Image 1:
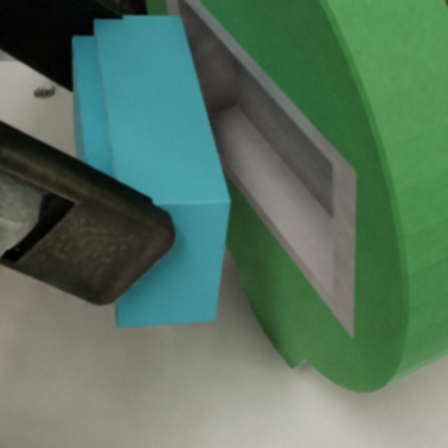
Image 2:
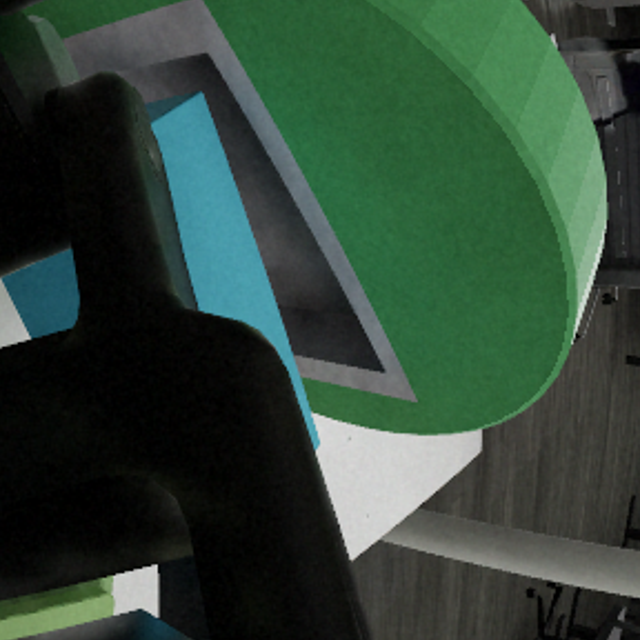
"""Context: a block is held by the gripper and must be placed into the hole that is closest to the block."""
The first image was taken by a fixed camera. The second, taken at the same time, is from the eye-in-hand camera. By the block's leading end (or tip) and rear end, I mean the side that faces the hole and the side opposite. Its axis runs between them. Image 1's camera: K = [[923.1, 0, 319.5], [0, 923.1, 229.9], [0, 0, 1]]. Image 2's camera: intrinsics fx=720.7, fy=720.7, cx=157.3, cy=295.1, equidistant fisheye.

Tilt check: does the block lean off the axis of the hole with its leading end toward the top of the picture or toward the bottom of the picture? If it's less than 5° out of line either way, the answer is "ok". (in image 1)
down

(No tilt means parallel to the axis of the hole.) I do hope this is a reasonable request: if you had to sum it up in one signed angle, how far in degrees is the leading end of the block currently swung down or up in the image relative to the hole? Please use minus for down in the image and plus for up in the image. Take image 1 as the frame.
-19°

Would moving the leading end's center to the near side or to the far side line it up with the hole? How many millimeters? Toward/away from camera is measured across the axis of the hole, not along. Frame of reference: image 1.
far side, 0.2 mm

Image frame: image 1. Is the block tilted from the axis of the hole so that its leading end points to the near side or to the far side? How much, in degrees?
near side, 5°

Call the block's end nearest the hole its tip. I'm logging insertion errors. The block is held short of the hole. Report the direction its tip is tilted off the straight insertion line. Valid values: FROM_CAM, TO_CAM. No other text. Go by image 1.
TO_CAM
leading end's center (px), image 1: (197, 159)
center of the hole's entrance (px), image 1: (251, 139)
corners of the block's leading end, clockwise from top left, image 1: (180, 15), (231, 201), (215, 321), (172, 129)
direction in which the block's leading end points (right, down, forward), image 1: [0.96, -0.05, 0.29]
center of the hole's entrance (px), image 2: (229, 233)
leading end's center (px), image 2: (189, 288)
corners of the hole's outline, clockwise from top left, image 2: (56, 86), (207, 52), (386, 373), (241, 344)
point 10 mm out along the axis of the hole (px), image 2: (198, 274)
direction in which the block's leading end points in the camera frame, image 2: [0.55, -0.53, 0.64]
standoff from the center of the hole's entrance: 13.0 mm
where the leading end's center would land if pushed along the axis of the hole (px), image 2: (230, 234)
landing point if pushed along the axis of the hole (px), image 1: (252, 139)
